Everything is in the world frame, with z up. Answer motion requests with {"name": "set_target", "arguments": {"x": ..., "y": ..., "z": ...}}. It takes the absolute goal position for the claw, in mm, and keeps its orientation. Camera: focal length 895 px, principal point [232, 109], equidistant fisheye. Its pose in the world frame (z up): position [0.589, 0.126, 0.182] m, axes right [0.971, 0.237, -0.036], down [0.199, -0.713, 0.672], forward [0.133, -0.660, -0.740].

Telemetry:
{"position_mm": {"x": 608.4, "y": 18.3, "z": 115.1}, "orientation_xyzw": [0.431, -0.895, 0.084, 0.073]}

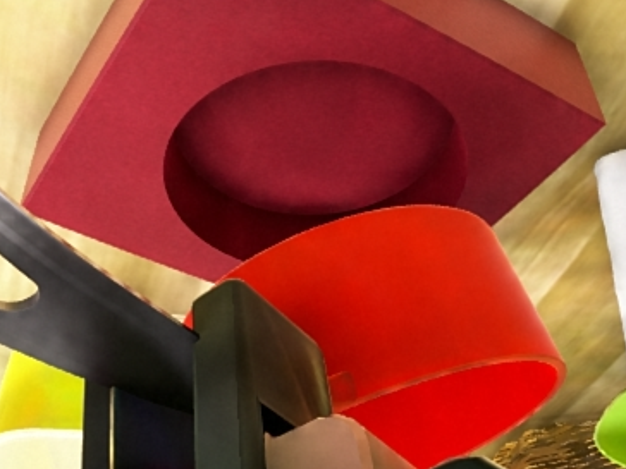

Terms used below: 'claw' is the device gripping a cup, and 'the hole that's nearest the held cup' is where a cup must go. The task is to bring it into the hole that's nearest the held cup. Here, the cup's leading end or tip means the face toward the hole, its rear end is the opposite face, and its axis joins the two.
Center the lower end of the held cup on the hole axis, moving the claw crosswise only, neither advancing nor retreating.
{"name": "set_target", "arguments": {"x": 605.2, "y": 15.9, "z": 115.1}}
